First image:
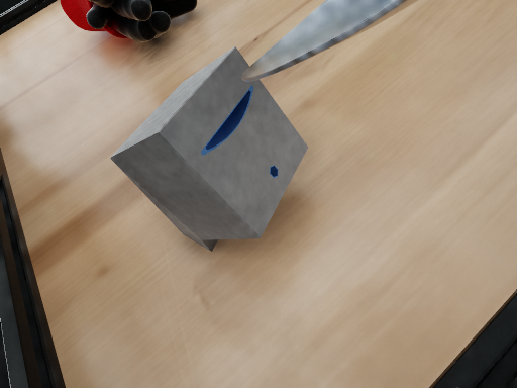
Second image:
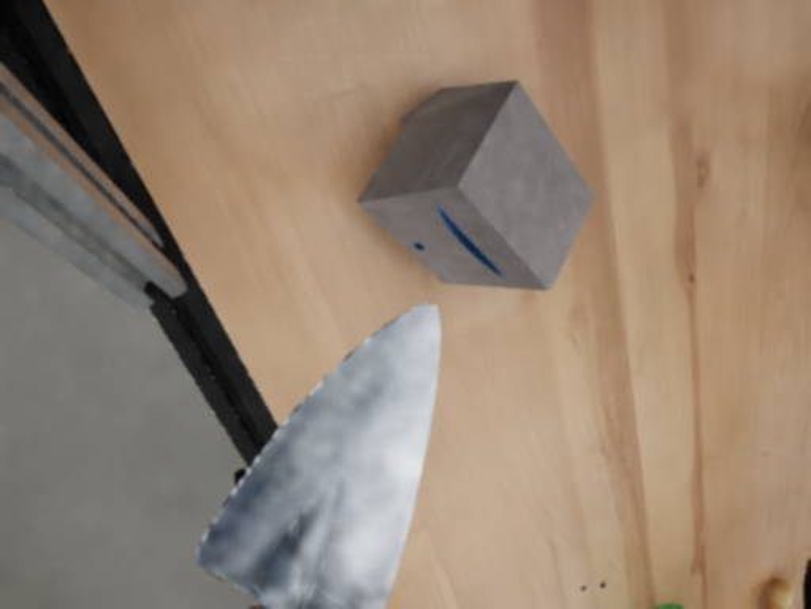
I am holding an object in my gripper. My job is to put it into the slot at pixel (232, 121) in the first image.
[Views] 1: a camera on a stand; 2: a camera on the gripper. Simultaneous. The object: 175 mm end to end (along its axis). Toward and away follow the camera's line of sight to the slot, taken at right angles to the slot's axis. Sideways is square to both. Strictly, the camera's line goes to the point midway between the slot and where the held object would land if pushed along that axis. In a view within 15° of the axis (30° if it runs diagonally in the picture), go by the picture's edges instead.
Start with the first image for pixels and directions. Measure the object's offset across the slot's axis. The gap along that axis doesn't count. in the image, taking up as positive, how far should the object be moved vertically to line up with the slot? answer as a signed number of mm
-10.5 mm

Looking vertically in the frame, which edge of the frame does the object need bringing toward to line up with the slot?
The bottom edge

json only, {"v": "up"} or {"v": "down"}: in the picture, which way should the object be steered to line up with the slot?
{"v": "down"}

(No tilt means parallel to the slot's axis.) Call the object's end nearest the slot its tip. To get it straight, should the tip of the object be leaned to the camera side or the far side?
Lean it 1.7° to the camera side.

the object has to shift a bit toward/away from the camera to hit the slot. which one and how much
away, 16.3 mm

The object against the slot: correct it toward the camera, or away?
away
